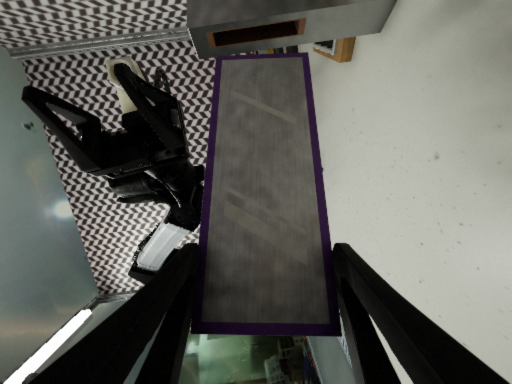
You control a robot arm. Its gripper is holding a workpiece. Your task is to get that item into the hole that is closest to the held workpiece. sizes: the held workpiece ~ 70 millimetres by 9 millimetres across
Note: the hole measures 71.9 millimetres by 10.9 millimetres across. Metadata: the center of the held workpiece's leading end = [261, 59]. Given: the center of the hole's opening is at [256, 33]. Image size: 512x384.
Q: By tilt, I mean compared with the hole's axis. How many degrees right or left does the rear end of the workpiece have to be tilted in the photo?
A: 7° right.
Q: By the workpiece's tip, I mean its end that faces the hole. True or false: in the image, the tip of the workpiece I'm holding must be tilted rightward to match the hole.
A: False
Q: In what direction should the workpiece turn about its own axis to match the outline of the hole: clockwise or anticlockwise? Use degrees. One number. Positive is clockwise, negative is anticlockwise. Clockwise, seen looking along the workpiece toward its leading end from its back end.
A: -1
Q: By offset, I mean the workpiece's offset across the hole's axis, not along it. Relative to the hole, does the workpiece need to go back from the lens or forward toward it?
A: Back from the lens, 1.9 mm.
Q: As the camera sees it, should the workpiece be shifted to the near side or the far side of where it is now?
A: the far side
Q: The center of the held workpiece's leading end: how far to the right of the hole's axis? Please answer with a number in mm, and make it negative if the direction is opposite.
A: 0.6
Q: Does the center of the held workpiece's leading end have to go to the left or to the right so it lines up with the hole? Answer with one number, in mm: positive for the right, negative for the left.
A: -0.6
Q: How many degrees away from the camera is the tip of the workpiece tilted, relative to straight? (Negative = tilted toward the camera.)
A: 2°
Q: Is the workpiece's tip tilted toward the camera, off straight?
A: No.
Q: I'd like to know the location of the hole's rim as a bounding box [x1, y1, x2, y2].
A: [212, 19, 299, 46]
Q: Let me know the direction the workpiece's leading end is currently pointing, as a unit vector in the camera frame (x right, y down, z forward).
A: [0.00, -0.95, 0.32]
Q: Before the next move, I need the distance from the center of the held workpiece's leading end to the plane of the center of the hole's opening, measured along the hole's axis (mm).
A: 32.4 mm
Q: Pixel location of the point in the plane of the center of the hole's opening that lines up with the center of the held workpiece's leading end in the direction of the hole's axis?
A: [256, 31]
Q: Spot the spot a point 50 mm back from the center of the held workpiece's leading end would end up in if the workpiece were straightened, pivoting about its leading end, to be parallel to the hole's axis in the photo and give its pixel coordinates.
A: [271, 111]
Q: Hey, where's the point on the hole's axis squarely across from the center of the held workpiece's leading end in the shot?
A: [261, 62]
